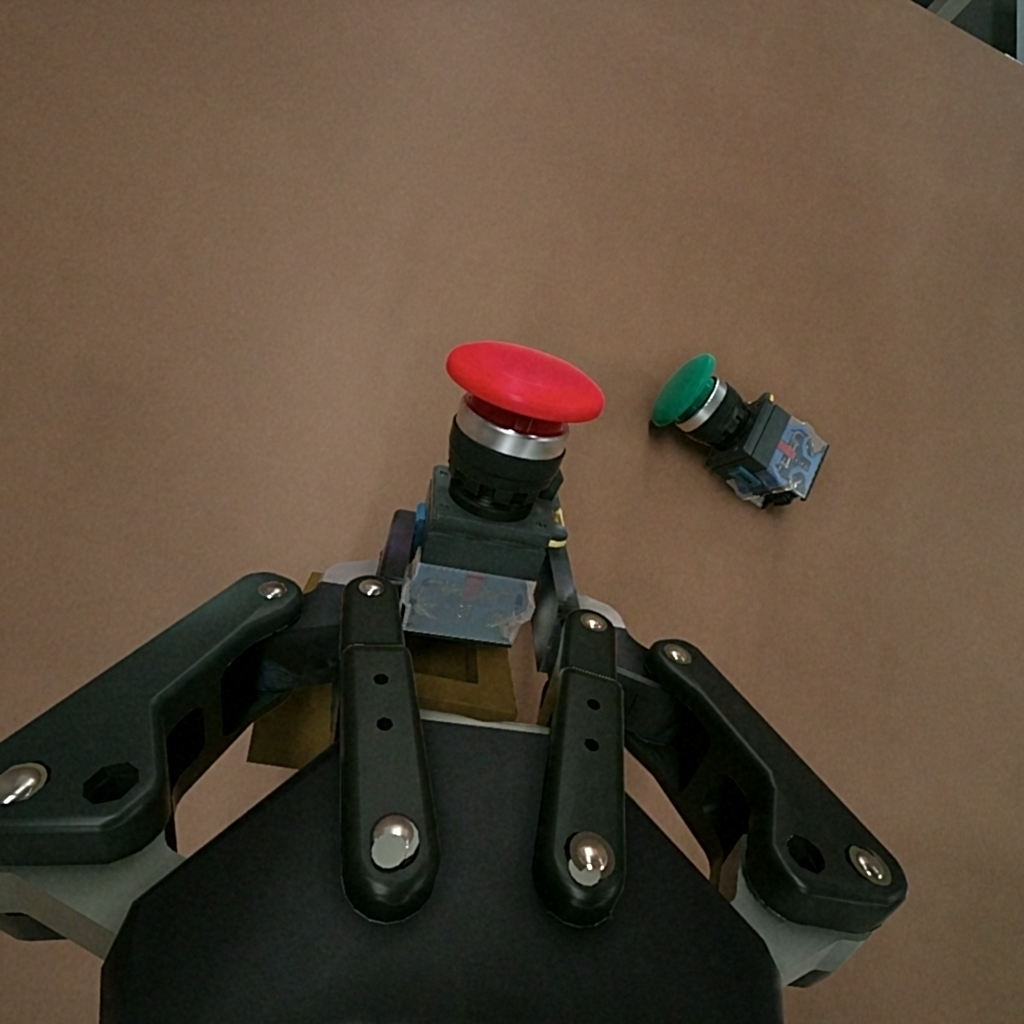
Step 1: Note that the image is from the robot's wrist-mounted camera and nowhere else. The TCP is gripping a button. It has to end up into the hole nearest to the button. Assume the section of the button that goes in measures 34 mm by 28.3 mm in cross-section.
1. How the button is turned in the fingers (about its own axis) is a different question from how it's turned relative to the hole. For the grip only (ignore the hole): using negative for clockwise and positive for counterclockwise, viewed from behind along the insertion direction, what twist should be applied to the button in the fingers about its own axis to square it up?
-4°
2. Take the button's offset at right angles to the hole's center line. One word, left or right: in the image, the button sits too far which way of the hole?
right
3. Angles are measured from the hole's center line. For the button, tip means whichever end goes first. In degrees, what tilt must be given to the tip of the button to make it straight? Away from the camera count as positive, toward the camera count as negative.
-10°
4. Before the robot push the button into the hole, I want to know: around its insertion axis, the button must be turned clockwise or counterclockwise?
Clockwise
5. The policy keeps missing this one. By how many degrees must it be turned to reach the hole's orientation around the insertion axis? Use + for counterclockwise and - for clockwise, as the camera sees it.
-3°
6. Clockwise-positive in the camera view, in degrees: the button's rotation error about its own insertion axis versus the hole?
-3°
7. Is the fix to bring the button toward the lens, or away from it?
Toward the lens, 9.3 mm.
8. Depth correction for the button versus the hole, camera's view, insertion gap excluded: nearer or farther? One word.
nearer
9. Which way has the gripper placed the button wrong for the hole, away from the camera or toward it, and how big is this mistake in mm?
Away from the camera, 9.3 mm.
